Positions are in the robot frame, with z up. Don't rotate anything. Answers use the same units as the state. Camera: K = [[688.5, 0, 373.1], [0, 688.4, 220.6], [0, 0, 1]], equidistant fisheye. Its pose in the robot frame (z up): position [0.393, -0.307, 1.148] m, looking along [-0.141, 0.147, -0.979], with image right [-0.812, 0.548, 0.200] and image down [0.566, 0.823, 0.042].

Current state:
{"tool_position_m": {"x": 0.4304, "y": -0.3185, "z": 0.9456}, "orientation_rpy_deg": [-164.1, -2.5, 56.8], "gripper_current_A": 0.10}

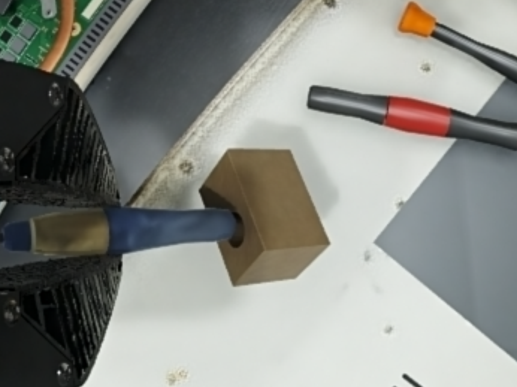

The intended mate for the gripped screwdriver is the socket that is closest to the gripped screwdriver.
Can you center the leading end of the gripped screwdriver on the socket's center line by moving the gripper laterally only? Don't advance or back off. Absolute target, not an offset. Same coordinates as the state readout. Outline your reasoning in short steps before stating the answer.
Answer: Now at {"x": 0.4304, "y": -0.3185, "z": 0.9456}
Move by {"x": 0.0021, "y": 0.0011, "z": -0.0020}
x: 0.4304 + 0.0021 = 0.4325
y: -0.3185 + 0.0011 = -0.3174
z: 0.9456 - 0.0020 = 0.9436
Answer: {"x": 0.4325, "y": -0.3174, "z": 0.9436}
